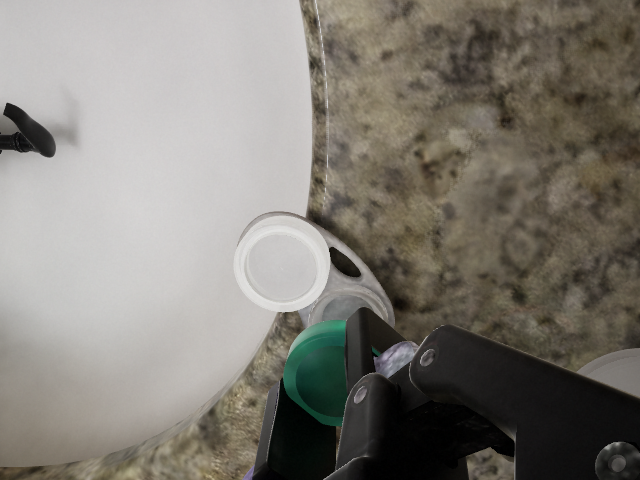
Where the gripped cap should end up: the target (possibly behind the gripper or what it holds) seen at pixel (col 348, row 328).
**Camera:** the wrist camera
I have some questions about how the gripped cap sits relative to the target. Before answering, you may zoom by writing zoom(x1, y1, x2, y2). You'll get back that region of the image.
zoom(250, 260, 450, 460)
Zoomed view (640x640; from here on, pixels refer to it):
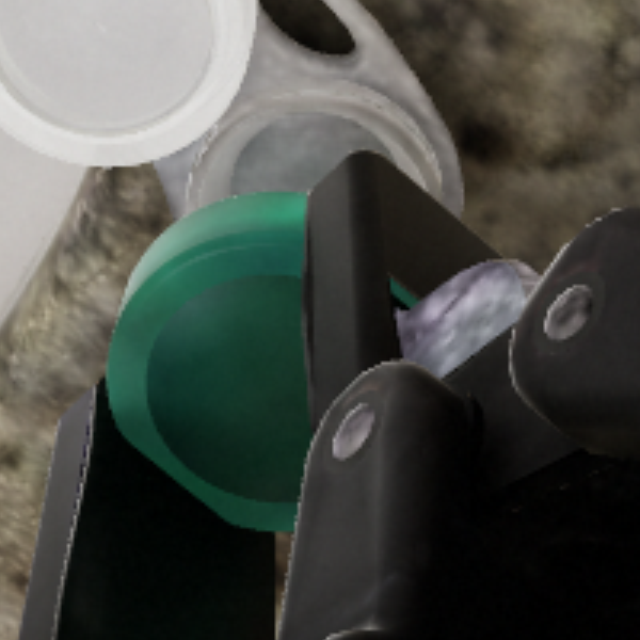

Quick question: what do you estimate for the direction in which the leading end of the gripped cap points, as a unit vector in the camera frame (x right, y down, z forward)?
[0.09, -0.32, 0.94]

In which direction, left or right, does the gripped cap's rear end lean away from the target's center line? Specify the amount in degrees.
0°

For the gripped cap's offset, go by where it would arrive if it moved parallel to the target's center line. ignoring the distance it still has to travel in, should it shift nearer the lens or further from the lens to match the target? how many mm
nearer the lens, 2 mm

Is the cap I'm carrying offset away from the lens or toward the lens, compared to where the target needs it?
It's offset away from the lens.

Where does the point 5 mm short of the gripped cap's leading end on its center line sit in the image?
[279, 366]

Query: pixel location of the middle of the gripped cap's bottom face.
[282, 337]

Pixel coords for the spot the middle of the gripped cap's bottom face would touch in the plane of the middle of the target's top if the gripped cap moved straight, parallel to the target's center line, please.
[293, 235]

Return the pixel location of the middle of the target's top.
[313, 220]
